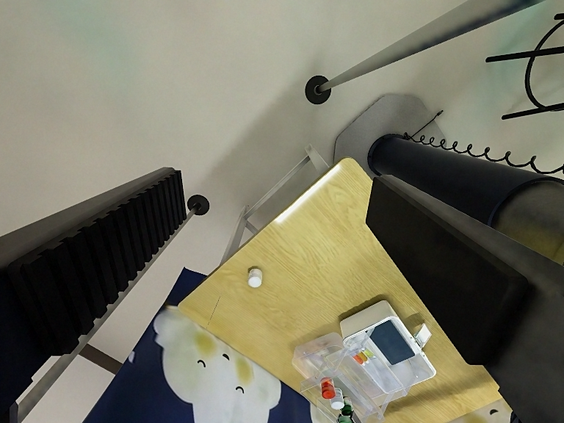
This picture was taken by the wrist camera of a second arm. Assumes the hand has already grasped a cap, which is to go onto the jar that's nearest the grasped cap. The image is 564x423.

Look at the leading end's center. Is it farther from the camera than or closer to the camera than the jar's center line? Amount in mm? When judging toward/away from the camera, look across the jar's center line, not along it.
Hard to tell from this view: probably between 21.0 mm closer and 3.0 mm closer. A closer look or another angle would help.

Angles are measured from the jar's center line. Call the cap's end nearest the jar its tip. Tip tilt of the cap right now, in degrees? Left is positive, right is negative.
-8°

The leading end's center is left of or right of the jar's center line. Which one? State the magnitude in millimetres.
Can't tell exactly from this view: probably between 8.0 mm left and 3.0 mm right. A closer look or another angle would help.

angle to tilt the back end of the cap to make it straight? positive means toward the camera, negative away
+10°

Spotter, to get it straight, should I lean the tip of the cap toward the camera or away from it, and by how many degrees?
Away from the camera, 10°
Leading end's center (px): (345, 418)
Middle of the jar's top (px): (347, 412)
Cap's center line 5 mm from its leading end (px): (345, 420)
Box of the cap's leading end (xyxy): [338, 415, 352, 420]
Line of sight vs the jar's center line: 63°
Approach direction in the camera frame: [0.00, -0.39, 0.92]
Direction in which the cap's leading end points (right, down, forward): [0.10, -0.56, 0.82]
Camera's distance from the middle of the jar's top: 83.0 cm
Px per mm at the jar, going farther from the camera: 0.2
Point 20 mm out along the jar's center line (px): (349, 422)
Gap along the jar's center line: 13.7 mm
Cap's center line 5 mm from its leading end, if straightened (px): (346, 420)
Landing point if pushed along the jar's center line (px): (344, 411)
